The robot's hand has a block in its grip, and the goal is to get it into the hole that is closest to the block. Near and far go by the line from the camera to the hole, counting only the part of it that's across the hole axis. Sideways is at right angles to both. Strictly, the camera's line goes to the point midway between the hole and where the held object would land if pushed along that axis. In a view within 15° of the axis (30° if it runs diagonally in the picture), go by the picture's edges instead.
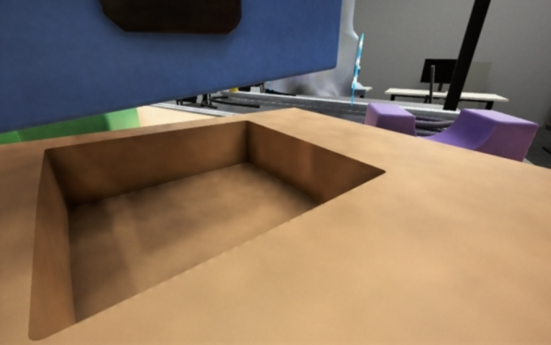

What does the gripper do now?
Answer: Swing the block's rear end 5.9° right and 6.0° away from the camera, pivoting on its leading end. Roll it 2.6° counterclockwise, as seen from its rear end. Move the block 10.2 mm right and 15.1 mm towards the camera. Then guide it straight in.
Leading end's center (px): [160, 69]
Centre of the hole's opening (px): [207, 159]
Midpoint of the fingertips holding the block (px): [145, 54]
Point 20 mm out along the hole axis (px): [201, 92]
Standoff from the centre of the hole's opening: 24.9 mm
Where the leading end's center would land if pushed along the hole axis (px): [172, 147]
